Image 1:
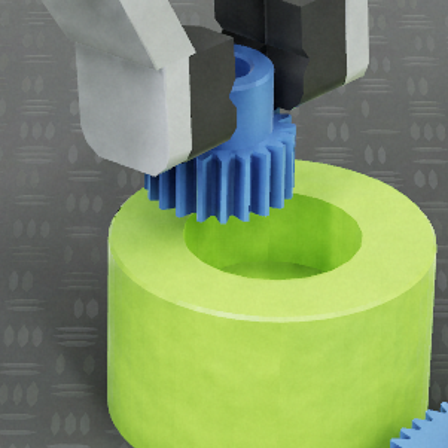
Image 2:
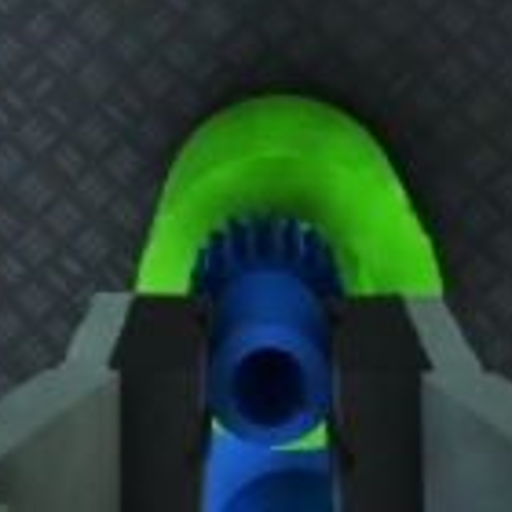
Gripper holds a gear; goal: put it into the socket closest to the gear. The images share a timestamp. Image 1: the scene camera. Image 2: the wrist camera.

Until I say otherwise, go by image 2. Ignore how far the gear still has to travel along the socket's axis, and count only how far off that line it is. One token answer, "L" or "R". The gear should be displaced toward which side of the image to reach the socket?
R
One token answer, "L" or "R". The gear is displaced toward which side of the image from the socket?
L
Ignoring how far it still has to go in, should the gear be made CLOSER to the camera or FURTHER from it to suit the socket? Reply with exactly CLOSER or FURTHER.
FURTHER
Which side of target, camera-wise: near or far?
Near.
